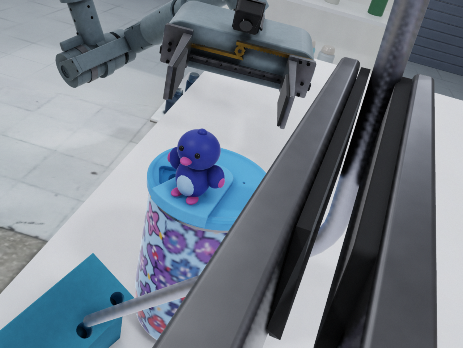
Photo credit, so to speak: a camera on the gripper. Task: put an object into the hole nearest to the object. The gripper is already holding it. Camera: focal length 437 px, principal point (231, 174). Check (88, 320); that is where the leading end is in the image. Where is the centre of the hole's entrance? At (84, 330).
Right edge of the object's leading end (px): (94, 321)
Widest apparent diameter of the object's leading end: 12 px
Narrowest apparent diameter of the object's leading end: 11 px
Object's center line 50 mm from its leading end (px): (135, 300)
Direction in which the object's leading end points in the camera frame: [-0.63, 0.40, 0.67]

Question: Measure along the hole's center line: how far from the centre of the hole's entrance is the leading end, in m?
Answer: Hard to tell from nearly end-on: about 0.001 to 0.029 m. A side view would settle it.
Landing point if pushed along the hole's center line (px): (80, 327)

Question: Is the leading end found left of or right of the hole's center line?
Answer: Left

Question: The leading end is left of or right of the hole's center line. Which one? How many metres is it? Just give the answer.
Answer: Left, 0.002 m

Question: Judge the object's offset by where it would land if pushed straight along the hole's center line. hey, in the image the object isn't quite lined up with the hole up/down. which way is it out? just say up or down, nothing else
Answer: up

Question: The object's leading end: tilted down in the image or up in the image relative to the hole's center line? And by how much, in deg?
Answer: Down, 2.9 degrees

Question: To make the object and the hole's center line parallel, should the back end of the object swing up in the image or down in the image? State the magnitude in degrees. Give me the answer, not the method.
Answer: Down, 2.9 degrees

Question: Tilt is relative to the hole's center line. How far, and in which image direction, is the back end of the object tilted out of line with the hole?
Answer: 13.2° to the right

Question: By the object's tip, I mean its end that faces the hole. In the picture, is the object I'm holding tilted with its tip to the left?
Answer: Yes
